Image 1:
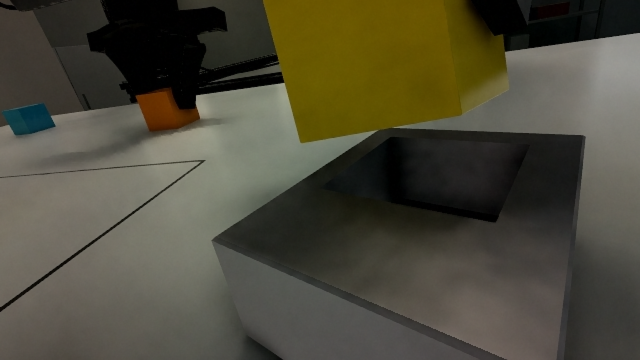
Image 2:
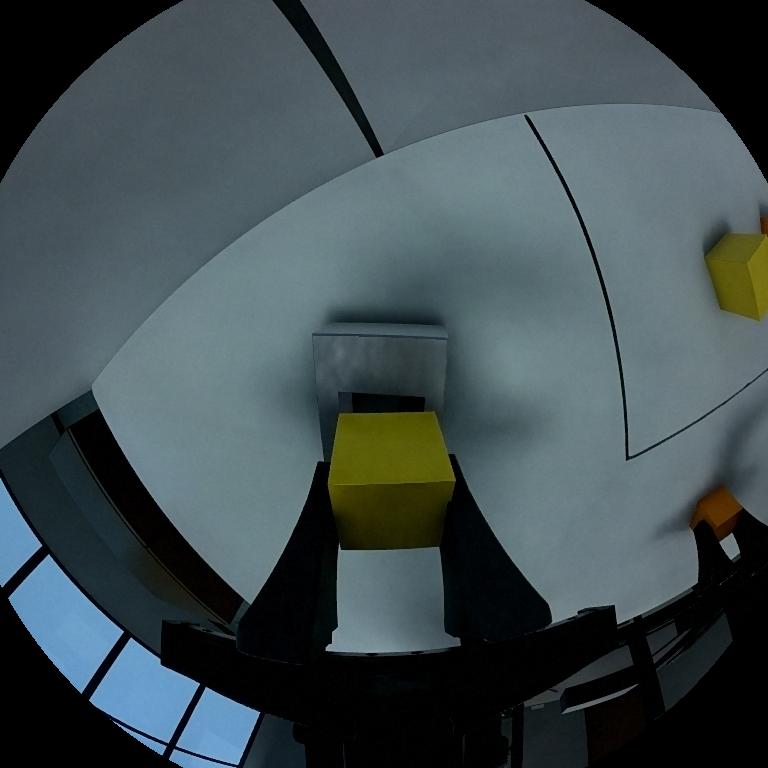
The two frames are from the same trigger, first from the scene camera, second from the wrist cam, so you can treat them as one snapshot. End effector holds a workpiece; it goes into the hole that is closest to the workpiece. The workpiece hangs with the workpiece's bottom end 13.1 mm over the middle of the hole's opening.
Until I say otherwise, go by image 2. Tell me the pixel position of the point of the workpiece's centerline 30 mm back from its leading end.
(390, 500)
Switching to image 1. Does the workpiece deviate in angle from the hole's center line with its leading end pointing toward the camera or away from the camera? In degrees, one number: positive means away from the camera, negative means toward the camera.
-10
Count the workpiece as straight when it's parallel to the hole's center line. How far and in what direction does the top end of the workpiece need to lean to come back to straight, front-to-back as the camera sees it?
10° toward the camera
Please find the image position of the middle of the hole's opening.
(426, 166)
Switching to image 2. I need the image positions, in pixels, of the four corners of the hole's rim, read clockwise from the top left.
(337, 391), (424, 397), (419, 470), (343, 462)
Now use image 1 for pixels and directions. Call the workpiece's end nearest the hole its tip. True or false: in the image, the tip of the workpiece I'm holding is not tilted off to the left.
True
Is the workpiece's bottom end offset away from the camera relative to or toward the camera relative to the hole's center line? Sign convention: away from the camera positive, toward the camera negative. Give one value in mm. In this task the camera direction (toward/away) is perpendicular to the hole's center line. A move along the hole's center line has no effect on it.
3
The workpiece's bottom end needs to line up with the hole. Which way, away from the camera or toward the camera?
Toward
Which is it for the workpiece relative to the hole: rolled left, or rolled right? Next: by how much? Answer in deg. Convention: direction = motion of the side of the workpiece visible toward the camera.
0°
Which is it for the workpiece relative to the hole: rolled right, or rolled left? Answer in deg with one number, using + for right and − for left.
0
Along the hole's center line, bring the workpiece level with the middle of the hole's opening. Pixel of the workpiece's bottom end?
(408, 163)
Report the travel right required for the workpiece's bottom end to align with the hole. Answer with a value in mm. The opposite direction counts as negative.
5
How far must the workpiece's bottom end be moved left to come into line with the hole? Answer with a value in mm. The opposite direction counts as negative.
-5
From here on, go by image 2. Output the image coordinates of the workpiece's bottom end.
(387, 449)
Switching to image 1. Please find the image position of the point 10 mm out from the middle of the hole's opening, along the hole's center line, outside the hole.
(425, 129)
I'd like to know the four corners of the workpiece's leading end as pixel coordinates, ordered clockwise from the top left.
(299, 143), (378, 117), (509, 89), (461, 115)
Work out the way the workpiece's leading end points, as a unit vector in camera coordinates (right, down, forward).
[0.24, 0.95, 0.20]
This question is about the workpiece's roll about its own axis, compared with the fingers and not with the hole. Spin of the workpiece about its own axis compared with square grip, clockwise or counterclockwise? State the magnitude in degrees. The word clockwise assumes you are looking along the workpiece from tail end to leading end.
Counterclockwise, 1°
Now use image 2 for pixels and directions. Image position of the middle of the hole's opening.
(380, 433)
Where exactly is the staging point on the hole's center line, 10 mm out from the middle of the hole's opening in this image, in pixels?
(376, 443)
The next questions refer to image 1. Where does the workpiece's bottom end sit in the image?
(405, 116)
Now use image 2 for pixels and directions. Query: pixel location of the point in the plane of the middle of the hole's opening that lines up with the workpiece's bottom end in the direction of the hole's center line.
(391, 434)
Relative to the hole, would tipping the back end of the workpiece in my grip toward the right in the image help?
No
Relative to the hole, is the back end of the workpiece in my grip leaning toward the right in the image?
Yes
